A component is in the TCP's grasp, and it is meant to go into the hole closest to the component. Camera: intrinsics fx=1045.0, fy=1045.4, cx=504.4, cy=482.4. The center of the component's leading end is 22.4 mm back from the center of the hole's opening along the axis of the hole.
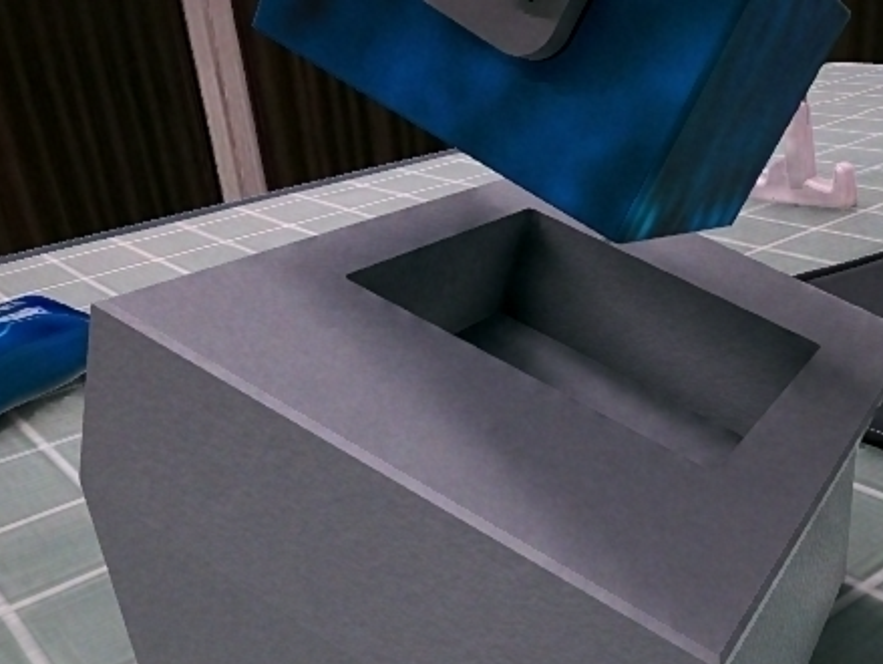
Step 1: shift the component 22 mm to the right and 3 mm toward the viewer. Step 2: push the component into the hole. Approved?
Not yet. Swing the component's back end 8° to the left and 6° toward the viewer, pivoting on its leading end. Then make that move, and slide it straight in.

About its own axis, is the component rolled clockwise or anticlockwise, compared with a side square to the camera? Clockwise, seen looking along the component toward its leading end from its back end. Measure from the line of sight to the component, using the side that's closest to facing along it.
Clockwise
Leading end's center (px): (519, 138)
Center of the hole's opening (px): (604, 314)
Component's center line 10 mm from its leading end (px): (546, 77)
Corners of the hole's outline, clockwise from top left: (341, 276), (530, 207), (822, 345), (714, 472)
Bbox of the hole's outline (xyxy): [341, 207, 822, 472]
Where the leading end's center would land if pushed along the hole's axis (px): (482, 265)
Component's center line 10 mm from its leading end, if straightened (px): (537, 75)
